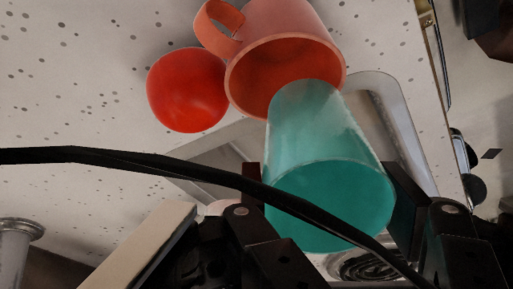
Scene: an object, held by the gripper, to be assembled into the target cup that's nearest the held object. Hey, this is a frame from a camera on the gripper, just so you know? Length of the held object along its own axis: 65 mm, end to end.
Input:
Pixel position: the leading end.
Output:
[306, 111]
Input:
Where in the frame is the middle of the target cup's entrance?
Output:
[285, 83]
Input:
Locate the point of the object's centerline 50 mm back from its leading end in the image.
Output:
[320, 182]
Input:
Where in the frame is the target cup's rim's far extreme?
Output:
[293, 118]
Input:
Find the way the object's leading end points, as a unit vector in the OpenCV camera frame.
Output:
[-0.02, -0.60, 0.80]
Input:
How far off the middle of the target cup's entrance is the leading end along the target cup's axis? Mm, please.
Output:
10.1 mm
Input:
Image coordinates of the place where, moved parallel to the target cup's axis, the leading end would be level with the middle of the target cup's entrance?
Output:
[302, 96]
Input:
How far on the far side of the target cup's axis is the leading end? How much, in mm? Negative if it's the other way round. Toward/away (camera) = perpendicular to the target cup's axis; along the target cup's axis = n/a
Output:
+11.3
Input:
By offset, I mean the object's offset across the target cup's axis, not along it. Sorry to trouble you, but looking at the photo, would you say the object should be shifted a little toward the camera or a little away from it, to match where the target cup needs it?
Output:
toward
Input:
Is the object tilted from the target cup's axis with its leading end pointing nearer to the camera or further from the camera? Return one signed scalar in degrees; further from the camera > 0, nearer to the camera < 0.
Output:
+17
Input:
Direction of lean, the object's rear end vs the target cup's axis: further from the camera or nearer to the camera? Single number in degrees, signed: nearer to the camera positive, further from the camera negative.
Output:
+17
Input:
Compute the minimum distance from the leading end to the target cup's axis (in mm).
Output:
13.3 mm
